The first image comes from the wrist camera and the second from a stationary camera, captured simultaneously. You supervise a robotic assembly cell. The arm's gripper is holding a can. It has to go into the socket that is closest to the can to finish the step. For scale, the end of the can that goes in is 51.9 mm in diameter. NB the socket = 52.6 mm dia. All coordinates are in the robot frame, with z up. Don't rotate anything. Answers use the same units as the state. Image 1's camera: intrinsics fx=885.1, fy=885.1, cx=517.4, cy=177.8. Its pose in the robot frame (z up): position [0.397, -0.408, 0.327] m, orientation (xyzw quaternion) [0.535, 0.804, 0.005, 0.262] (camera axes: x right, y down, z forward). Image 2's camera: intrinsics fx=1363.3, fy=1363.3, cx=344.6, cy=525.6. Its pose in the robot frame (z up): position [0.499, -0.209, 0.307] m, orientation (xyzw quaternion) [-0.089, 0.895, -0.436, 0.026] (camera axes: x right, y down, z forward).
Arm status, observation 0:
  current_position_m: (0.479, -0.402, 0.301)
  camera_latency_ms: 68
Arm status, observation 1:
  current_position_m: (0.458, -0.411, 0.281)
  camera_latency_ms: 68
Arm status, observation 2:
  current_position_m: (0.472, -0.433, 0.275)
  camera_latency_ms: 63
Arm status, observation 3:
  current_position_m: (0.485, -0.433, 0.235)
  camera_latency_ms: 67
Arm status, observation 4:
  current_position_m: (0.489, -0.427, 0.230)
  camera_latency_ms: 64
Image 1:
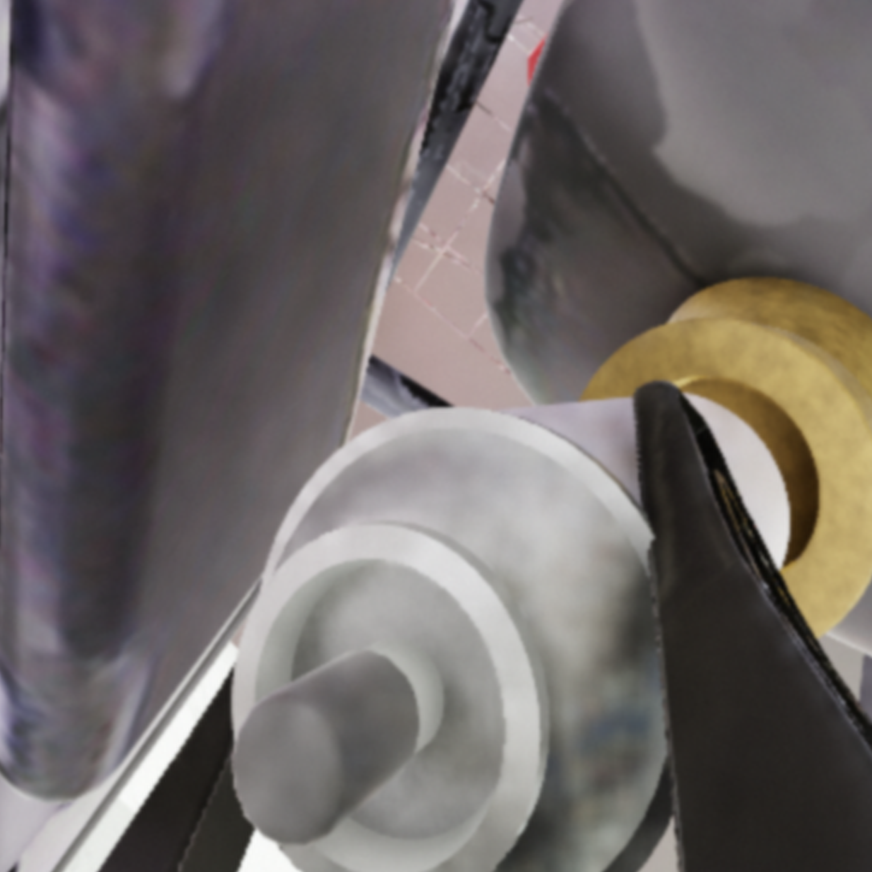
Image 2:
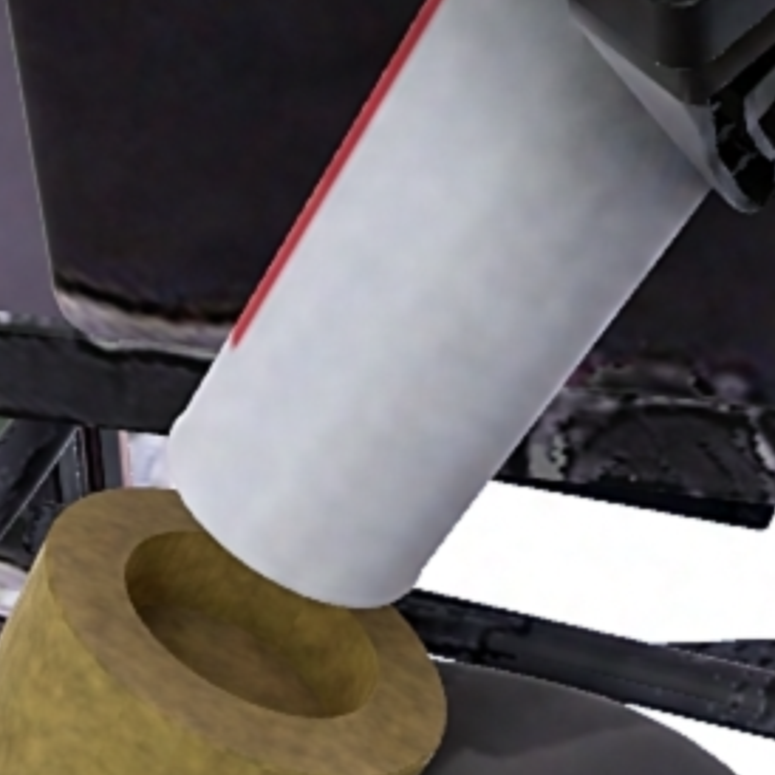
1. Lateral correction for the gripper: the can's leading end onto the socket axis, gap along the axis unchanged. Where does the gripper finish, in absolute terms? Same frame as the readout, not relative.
(0.485, -0.426, 0.229)

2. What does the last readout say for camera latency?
64 ms

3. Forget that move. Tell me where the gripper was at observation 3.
(0.485, -0.433, 0.235)
